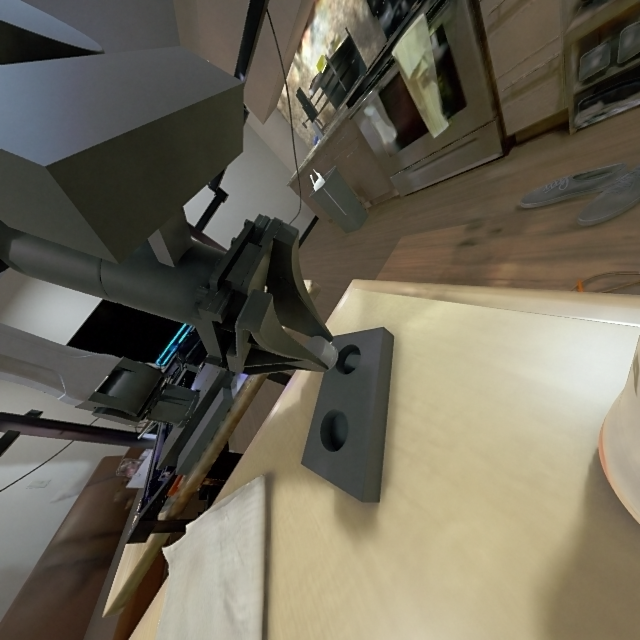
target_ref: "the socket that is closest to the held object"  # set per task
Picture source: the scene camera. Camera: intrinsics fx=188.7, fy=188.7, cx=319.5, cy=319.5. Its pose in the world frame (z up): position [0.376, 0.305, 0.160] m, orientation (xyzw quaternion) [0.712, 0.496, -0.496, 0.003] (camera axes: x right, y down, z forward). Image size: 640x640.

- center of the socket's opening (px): (347, 358)
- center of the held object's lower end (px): (325, 357)
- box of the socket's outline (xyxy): [335, 344, 360, 374]
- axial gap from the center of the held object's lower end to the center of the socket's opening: 0.0108 m
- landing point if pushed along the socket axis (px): (332, 361)
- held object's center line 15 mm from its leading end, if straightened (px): (315, 352)
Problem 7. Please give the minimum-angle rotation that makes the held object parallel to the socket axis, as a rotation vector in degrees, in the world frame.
[10, -3, 0]
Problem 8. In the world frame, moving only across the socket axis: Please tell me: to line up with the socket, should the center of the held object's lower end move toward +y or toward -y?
+y
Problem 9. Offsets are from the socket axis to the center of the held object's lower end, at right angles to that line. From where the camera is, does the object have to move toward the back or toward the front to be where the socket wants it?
front
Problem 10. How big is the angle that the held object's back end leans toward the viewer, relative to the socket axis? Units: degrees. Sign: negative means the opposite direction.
+9.3
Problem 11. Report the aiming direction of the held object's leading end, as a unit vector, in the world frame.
[-0.05, -0.17, -0.98]
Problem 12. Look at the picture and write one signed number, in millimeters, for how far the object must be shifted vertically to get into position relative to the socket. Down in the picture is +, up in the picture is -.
-10.8 mm
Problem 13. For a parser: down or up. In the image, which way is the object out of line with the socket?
down
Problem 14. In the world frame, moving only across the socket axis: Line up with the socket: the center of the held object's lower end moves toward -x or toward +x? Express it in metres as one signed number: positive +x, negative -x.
+0.0064
